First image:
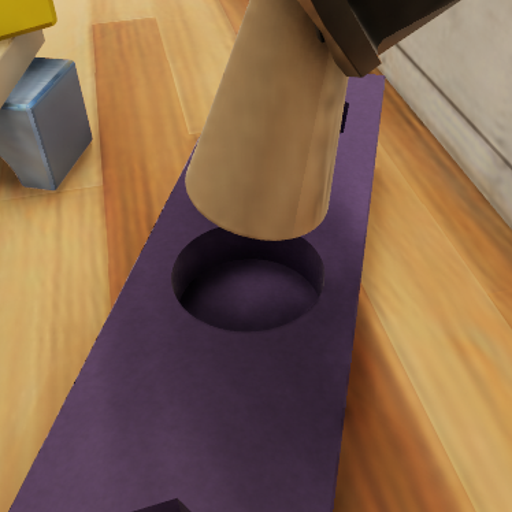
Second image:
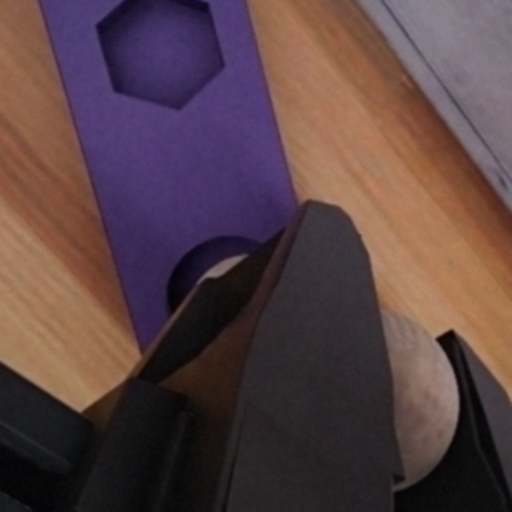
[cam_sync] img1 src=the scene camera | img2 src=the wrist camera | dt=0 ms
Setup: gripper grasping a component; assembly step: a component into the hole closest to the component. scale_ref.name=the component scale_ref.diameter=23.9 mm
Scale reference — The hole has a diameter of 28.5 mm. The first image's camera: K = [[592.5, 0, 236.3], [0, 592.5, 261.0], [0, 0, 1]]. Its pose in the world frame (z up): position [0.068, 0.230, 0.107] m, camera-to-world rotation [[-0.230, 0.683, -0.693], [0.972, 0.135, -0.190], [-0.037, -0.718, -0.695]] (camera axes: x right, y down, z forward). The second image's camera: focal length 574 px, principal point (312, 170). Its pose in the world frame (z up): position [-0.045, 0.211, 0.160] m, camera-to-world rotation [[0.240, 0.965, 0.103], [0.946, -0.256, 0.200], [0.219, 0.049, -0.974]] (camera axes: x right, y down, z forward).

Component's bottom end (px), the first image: (256, 192)
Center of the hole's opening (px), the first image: (247, 272)
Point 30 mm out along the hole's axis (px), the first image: (243, 131)
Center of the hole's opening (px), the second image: (229, 297)
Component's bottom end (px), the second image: (244, 315)
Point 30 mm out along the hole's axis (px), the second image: (242, 342)
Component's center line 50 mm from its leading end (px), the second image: (370, 395)
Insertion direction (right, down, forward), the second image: [-0.22, -0.05, 0.97]
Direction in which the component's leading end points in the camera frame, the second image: [-0.41, 0.04, 0.91]
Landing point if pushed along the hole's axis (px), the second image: (236, 291)
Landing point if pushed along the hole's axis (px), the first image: (258, 270)
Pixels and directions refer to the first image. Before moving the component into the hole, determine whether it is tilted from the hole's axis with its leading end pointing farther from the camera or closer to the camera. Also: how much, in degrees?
Farther, 0.9 deg
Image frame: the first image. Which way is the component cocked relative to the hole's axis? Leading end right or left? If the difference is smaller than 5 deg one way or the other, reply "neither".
Left
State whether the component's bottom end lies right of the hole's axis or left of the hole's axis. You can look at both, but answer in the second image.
Right
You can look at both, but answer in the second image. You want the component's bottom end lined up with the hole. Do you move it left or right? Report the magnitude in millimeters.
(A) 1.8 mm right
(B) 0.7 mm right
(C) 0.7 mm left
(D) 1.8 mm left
D
